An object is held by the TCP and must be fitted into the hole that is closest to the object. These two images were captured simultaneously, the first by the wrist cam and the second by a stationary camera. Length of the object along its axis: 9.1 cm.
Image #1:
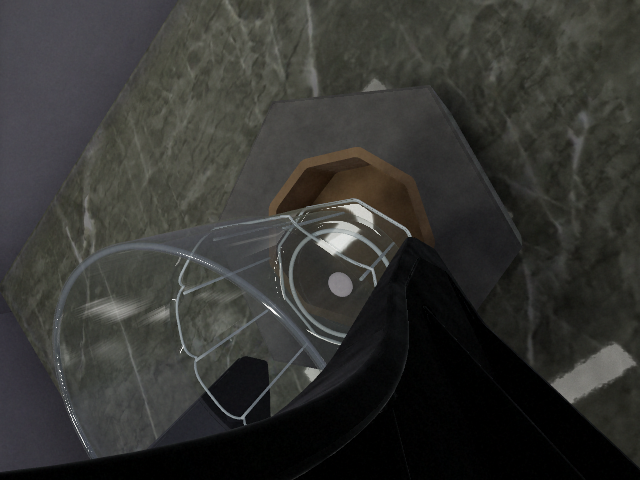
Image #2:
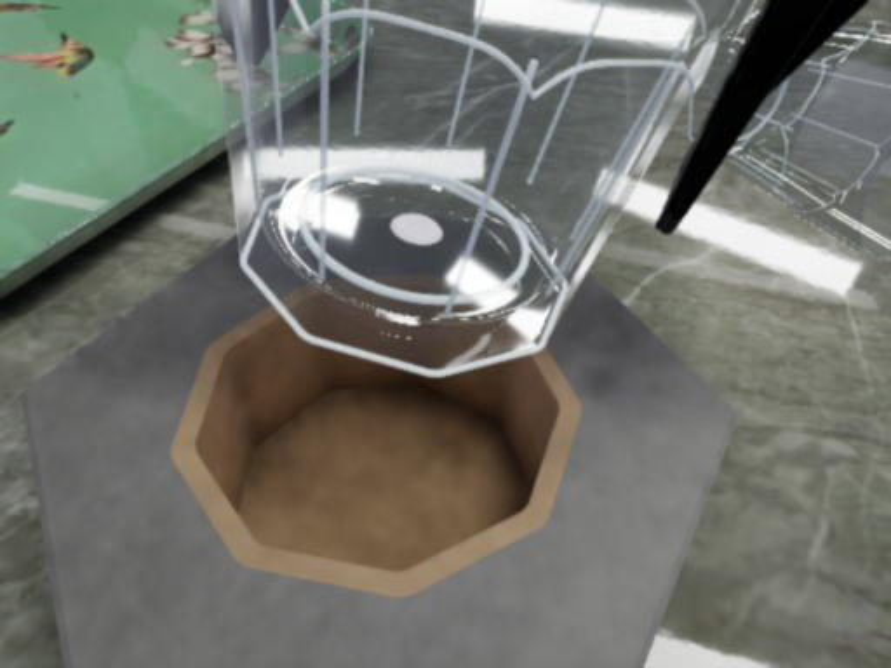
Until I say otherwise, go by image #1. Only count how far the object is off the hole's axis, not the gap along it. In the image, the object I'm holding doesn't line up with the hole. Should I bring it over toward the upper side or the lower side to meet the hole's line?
upper
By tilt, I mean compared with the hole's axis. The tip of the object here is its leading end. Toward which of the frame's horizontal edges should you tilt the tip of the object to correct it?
Toward the bottom edge
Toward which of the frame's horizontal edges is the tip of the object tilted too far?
Toward the top edge
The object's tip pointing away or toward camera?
toward
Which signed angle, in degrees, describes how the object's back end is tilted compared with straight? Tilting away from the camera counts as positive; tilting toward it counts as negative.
+5.4°
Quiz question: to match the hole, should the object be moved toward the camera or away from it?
Away from it
